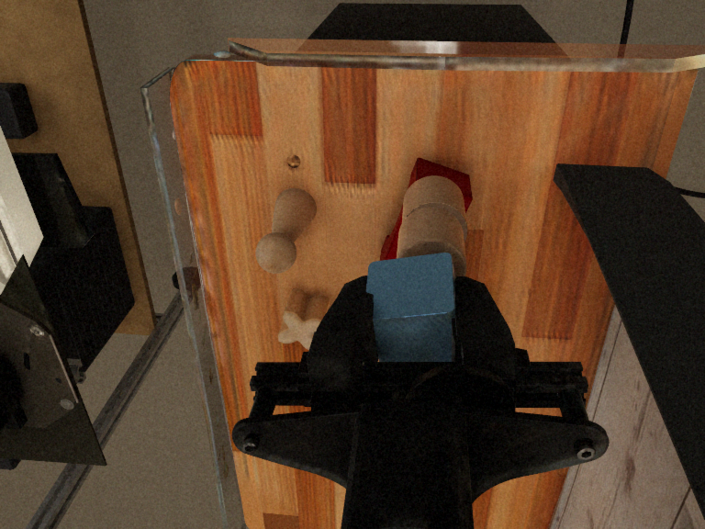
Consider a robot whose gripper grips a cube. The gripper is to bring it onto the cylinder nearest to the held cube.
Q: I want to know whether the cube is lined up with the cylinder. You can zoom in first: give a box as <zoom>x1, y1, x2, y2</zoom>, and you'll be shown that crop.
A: <zoom>300, 180, 530, 410</zoom>
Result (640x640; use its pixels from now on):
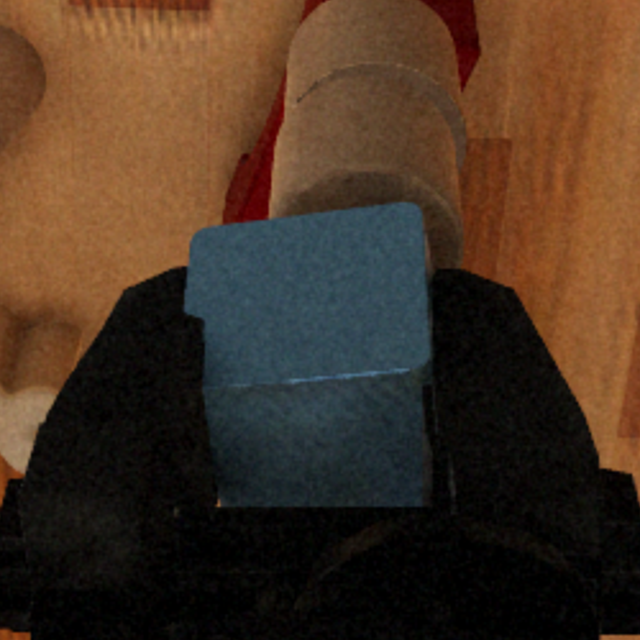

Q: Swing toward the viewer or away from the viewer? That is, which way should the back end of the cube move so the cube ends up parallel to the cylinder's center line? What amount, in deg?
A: 11.4 deg toward

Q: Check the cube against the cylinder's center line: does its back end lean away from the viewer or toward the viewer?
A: away

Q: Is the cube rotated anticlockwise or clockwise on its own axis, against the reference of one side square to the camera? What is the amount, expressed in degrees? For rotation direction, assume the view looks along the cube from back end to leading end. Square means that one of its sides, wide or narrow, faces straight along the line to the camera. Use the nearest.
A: 10.2 deg anticlockwise

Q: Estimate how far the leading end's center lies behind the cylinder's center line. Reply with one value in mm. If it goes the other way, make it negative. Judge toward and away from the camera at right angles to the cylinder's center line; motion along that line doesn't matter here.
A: -5

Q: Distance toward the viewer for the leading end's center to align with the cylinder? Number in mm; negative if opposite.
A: -5

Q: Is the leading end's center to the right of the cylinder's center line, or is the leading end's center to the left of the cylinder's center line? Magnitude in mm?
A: 6 mm left

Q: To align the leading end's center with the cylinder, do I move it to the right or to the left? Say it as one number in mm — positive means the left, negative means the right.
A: -6

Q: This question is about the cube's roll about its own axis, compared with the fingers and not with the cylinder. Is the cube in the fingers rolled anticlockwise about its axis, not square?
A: yes
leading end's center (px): [323, 291]
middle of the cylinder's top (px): [364, 253]
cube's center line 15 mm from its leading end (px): [323, 374]
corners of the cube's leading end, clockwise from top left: [192, 227], [420, 198], [448, 352], [238, 374]
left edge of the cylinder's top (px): [266, 252]
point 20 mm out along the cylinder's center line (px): [365, 333]
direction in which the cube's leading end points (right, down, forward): [0.08, -0.68, 0.72]
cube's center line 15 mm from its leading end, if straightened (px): [321, 357]
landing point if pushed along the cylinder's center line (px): [325, 226]
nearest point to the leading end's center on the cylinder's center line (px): [365, 320]
